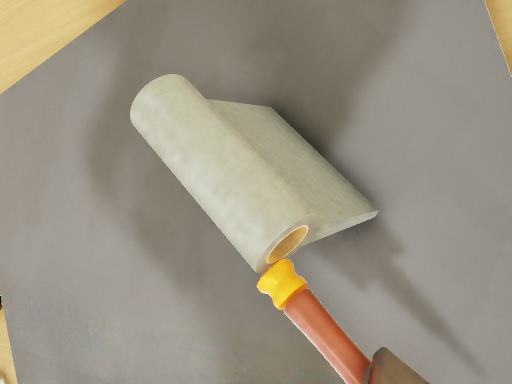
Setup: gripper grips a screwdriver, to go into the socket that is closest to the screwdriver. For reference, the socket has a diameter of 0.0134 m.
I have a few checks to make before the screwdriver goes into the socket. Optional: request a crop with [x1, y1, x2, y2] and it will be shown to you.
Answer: [170, 164, 390, 384]
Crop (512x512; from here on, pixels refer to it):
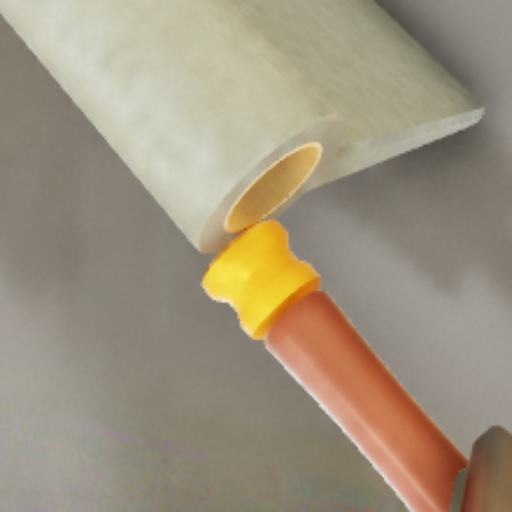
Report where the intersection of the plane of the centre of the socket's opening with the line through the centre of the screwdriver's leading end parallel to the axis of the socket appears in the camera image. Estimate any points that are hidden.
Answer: (229, 241)
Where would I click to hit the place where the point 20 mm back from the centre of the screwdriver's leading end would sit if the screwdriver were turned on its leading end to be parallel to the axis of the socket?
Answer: (352, 386)
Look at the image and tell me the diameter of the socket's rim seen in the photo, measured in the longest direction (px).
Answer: 118
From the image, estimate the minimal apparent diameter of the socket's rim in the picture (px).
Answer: 33
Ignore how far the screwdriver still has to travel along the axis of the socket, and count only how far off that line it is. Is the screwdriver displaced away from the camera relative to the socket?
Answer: Yes
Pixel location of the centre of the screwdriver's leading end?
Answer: (237, 250)
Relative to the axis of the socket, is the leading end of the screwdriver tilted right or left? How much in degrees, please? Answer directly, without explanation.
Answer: 0 degrees
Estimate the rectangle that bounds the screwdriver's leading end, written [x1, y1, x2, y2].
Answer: [198, 216, 274, 284]
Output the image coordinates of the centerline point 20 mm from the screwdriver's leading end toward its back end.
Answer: (353, 385)
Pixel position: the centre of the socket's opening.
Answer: (273, 188)
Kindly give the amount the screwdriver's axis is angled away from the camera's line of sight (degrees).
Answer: 77
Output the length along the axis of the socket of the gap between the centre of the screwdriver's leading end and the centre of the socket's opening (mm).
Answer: 1.4
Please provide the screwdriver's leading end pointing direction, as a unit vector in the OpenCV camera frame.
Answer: [-0.63, -0.68, 0.37]
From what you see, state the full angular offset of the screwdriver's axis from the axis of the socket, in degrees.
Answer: 2
